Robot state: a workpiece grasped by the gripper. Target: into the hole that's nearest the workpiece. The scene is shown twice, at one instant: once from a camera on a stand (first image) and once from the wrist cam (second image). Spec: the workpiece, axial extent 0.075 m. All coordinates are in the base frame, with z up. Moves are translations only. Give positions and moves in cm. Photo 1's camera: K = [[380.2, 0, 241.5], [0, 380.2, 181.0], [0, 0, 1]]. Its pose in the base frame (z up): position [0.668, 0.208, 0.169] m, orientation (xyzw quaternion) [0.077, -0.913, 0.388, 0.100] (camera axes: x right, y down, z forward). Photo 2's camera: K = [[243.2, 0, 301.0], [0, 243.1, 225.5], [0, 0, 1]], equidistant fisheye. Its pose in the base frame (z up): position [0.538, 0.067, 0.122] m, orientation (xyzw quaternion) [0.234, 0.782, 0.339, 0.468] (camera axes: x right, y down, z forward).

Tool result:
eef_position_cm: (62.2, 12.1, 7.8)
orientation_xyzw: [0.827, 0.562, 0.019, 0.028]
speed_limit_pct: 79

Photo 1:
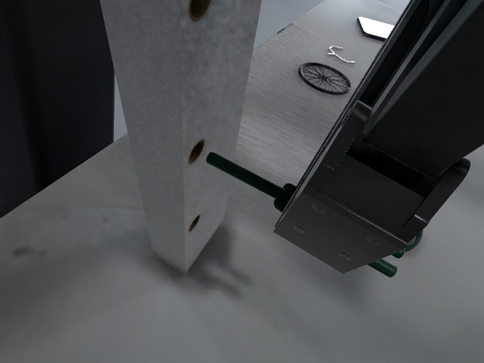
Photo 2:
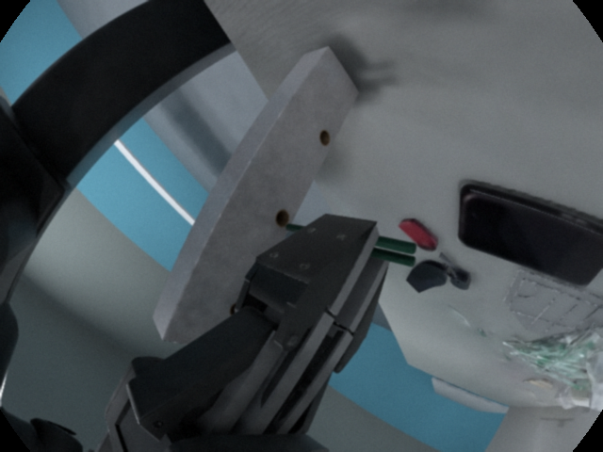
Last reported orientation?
[0.827, 0.562, 0.019, 0.028]

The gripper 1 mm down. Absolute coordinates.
(62.2, 12.1, 7.7)

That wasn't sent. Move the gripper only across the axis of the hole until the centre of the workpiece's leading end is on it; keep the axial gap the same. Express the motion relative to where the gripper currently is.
(-0.1, -0.2, -0.3)
